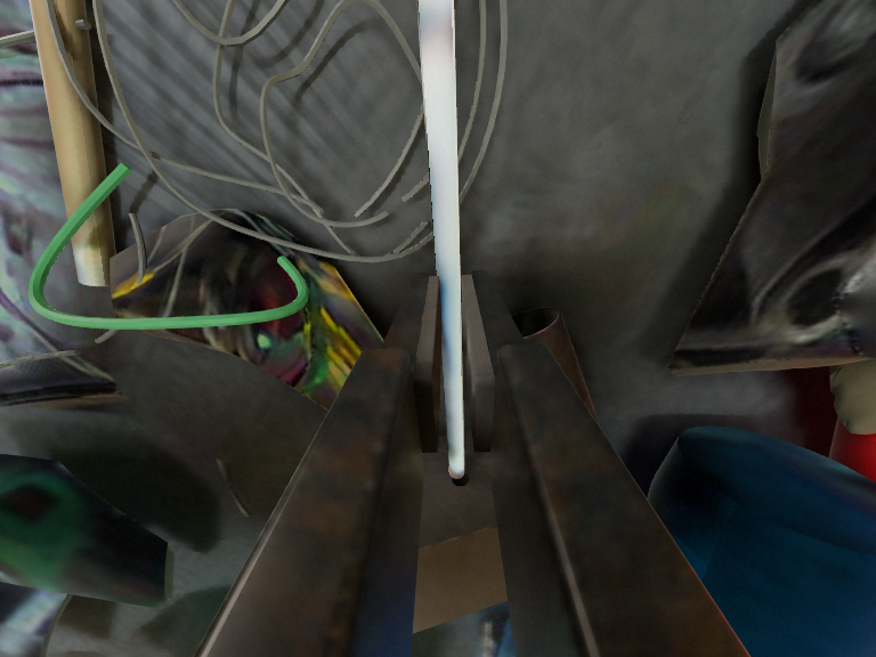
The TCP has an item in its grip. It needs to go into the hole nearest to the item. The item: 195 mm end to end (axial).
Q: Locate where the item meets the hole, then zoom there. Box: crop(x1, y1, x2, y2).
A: crop(410, 410, 530, 530)
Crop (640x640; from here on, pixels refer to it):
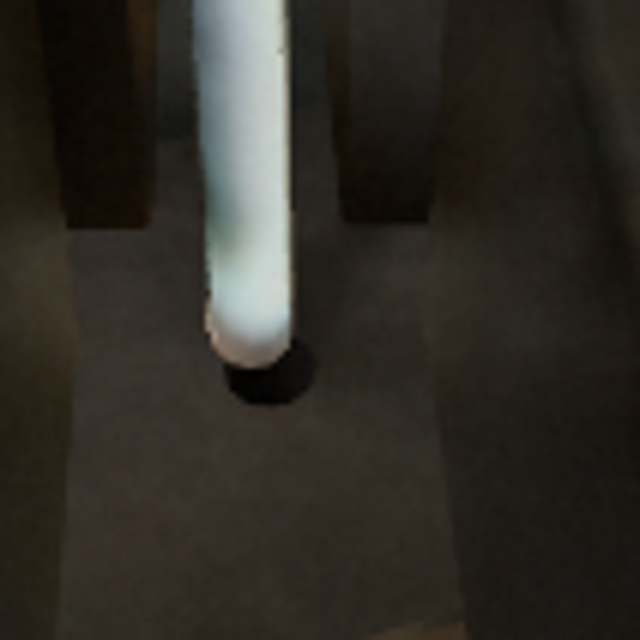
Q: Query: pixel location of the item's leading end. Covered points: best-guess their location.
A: [251, 332]
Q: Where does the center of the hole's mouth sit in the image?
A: [270, 369]
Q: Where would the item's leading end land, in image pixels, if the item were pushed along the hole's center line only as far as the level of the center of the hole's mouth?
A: [253, 346]
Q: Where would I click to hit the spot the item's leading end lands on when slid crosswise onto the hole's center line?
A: [268, 354]
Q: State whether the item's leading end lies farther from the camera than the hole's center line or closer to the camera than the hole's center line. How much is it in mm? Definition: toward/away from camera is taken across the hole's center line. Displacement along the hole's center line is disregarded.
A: Farther, 3 mm
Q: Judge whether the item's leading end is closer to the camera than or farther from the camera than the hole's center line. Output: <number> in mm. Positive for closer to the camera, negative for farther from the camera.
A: -3
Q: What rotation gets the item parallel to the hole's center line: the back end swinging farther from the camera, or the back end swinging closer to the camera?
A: Farther
